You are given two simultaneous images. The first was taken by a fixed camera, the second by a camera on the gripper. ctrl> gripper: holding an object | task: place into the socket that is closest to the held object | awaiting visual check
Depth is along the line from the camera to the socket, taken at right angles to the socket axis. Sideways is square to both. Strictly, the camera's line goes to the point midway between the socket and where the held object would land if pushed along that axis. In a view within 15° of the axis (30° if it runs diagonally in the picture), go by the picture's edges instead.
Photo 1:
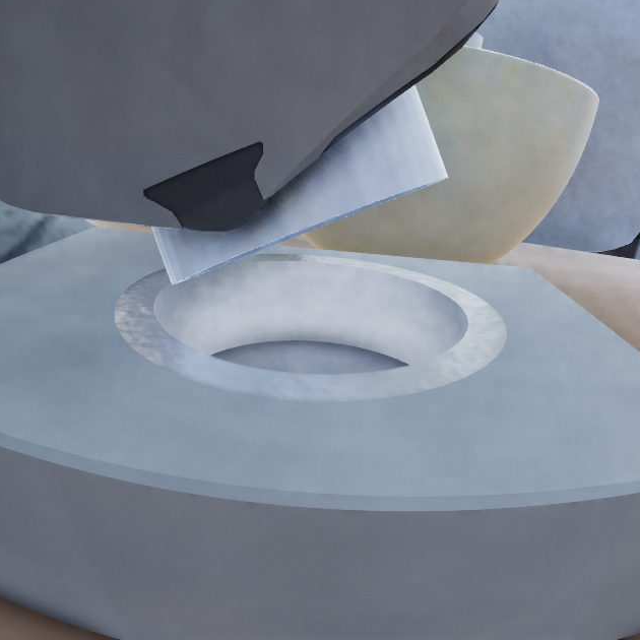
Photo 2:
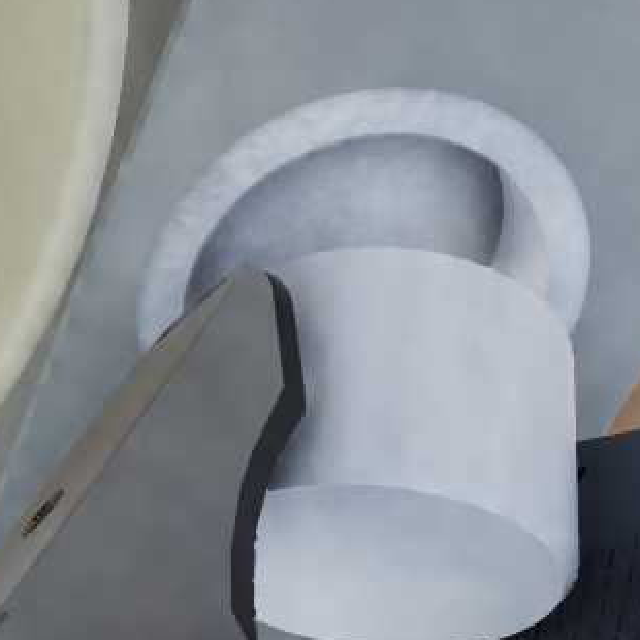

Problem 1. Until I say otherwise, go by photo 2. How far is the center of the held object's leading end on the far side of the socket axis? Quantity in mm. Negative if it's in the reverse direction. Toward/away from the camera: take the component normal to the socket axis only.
+1
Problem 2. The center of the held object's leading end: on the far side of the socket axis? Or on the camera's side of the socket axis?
Far side
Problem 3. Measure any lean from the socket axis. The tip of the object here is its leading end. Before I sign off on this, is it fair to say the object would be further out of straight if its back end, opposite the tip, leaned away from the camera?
Yes
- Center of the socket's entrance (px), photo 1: [311, 301]
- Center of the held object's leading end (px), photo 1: [309, 229]
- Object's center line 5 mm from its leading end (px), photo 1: [295, 191]
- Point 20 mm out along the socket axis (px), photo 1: [324, 143]
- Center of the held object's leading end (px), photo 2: [390, 358]
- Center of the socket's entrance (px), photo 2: [369, 303]
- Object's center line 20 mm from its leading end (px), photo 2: [377, 536]
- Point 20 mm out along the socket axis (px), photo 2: [423, 415]
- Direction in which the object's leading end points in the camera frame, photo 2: [0.12, -0.79, 0.61]
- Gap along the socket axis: 9 mm
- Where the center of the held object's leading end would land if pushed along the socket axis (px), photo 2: [367, 309]
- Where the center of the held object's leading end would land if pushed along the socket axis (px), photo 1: [305, 300]
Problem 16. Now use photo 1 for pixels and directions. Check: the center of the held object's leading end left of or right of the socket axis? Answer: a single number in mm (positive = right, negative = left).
-1
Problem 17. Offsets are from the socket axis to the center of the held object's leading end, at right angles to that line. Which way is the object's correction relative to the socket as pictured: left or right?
Right
